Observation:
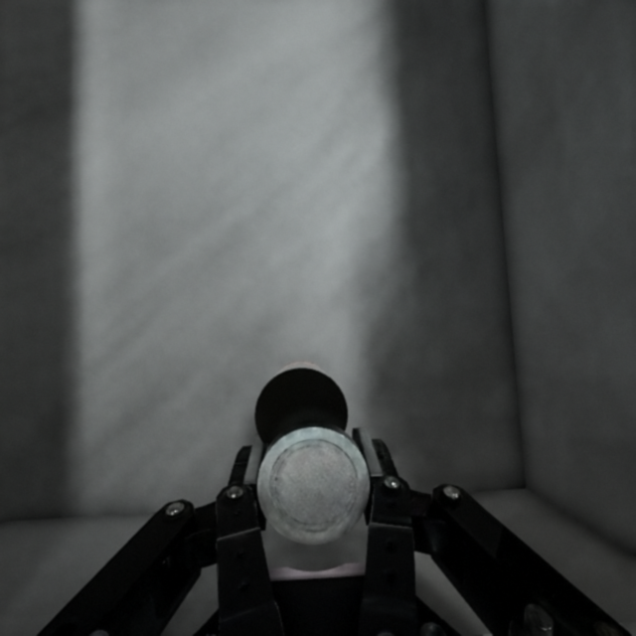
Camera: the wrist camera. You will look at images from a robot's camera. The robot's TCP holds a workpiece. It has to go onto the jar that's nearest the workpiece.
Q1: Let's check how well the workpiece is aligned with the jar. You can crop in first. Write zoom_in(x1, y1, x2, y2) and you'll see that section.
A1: zoom_in(170, 310, 470, 610)
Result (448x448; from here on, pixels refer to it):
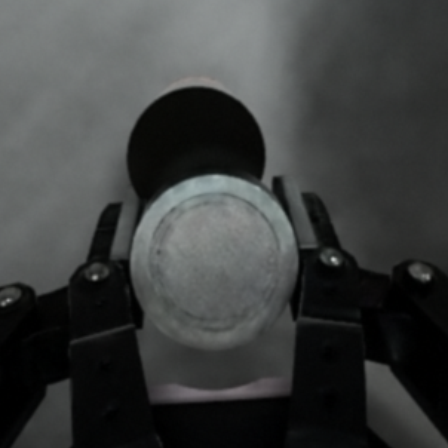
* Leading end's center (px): (213, 244)
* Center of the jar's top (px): (196, 156)
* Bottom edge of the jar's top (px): (196, 229)
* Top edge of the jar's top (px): (196, 85)
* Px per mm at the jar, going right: 3.5
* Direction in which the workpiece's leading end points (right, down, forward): [-0.03, 0.09, 1.00]
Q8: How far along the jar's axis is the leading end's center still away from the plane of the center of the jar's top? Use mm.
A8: Unclear from nearly end-on: roughly 2 to 19 mm. A side view would help.
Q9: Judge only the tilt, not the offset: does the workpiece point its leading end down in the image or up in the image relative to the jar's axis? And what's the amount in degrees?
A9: 0°
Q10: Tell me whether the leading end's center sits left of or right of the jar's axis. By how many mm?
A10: Right, 4.5 mm
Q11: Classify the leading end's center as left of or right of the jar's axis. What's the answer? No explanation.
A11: Right
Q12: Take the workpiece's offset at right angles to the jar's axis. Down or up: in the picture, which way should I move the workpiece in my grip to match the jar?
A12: up
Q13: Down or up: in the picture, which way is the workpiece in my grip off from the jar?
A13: down
